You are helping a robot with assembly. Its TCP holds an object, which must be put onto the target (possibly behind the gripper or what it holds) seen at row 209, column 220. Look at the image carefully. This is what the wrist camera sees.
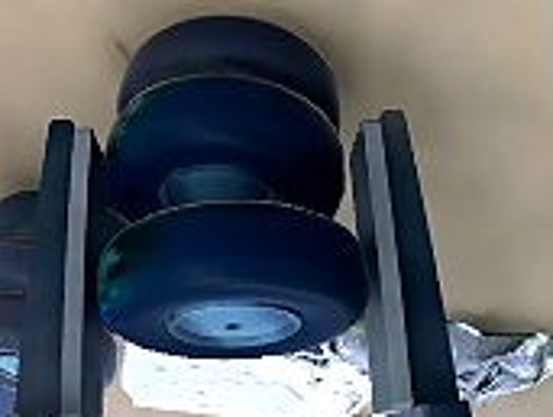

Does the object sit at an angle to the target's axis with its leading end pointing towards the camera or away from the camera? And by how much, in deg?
Towards, 4°

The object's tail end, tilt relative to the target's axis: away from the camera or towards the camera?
Away

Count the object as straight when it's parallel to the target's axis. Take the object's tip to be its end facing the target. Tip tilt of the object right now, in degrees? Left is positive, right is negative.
+7°

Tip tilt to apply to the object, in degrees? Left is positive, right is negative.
-7°

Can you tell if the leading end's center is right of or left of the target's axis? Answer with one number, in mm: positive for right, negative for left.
2.5

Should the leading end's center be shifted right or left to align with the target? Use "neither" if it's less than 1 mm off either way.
Left

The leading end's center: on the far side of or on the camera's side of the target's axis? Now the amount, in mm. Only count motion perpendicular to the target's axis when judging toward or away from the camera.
Camera's side, 1.8 mm

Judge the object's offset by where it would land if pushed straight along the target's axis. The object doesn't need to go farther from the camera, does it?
Yes, it does.
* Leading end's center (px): (231, 251)
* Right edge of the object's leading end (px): (350, 248)
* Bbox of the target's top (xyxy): [111, 141, 332, 261]
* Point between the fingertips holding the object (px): (227, 144)
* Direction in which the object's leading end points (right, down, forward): [-0.05, -0.76, 0.65]
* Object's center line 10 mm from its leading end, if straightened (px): (226, 304)
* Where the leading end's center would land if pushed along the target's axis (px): (235, 205)
